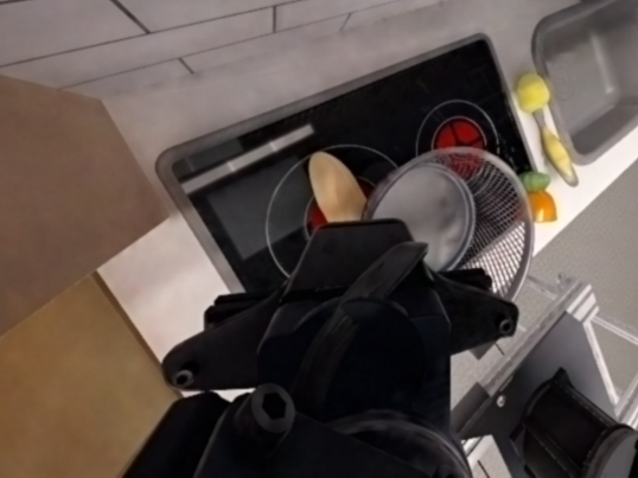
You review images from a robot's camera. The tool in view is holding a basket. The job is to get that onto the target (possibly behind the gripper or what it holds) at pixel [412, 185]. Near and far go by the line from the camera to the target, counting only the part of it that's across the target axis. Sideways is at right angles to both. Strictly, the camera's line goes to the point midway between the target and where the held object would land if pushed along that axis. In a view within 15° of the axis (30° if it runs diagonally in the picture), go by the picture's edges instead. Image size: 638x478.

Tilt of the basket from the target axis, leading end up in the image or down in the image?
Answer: Up
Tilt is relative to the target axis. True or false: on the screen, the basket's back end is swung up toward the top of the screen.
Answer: False
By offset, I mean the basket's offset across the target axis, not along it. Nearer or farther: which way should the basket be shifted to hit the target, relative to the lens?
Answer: Farther
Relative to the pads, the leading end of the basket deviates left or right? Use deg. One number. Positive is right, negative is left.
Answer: -12
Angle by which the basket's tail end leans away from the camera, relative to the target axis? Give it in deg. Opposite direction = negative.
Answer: -2
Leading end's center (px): (419, 221)
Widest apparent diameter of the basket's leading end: 125 px
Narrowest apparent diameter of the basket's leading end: 107 px
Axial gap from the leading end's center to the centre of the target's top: 0.0388 m
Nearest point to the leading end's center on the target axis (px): (435, 192)
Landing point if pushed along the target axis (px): (398, 210)
